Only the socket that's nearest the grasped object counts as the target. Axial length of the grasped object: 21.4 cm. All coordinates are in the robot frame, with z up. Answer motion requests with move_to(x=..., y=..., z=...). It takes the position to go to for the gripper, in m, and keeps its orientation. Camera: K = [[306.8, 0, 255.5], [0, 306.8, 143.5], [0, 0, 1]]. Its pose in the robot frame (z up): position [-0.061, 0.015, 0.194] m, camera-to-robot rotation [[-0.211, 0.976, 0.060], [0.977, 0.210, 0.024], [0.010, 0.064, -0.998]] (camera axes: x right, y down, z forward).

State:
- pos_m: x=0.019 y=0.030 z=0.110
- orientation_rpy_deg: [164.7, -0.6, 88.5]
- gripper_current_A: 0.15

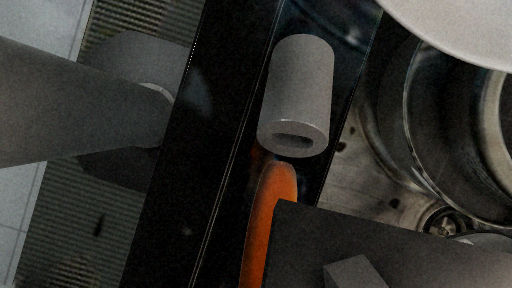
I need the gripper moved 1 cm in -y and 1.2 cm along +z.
move_to(x=0.019, y=0.020, z=0.122)
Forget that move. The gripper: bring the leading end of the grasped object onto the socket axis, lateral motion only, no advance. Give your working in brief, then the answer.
Now at x=0.019 y=0.030 z=0.110
Move by x=0.000 y=0.003 z=0.000
x: 0.019 + 0.000 = 0.019
y: 0.030 + 0.003 = 0.033
z: 0.110 + 0.000 = 0.110
So: move_to(x=0.019, y=0.033, z=0.110)
